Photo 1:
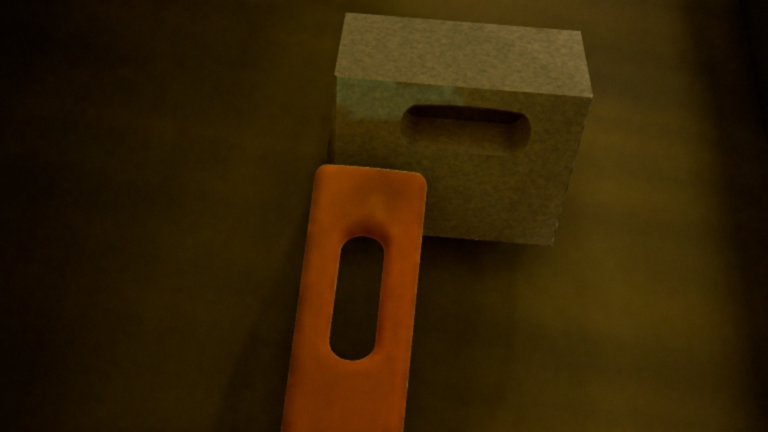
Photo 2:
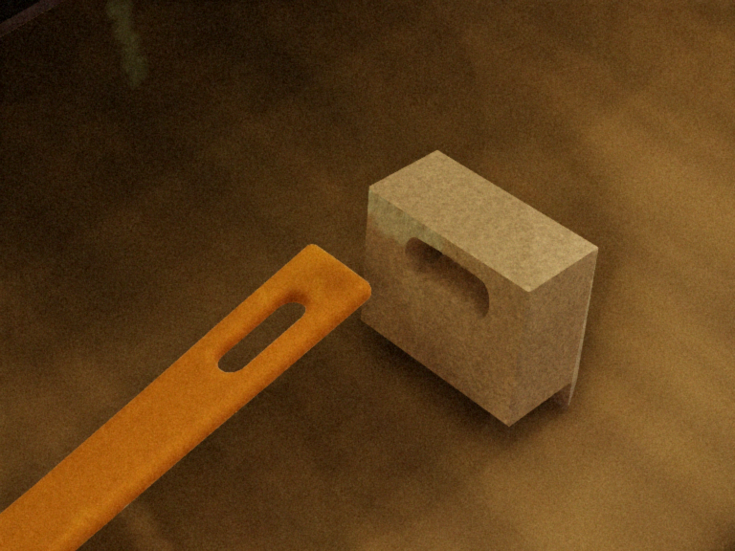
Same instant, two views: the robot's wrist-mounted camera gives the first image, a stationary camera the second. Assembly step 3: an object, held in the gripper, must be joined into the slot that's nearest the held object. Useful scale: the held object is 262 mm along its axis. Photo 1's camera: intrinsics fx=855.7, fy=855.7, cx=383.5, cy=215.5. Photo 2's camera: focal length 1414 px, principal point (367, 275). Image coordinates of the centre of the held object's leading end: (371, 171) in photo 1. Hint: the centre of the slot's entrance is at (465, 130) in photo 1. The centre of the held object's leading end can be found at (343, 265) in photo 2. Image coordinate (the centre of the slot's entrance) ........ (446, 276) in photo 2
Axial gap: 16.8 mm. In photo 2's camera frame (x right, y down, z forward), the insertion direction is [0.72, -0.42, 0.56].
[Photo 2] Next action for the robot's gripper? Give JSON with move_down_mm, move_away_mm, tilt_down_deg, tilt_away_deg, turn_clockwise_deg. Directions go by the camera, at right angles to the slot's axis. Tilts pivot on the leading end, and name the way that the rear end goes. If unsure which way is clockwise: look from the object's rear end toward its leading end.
{"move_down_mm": 15.2, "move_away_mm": -11.6, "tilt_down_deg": -10, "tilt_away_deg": -13, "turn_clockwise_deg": 0}
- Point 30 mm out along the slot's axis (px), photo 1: (466, 226)
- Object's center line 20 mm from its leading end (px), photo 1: (361, 258)
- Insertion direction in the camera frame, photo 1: [0.06, -0.69, 0.72]
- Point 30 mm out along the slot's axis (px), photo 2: (358, 330)
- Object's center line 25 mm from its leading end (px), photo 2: (269, 329)
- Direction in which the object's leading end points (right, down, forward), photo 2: [0.71, -0.61, 0.35]
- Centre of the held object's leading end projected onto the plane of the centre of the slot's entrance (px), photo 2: (391, 238)
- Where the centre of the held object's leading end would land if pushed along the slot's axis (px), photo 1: (377, 120)
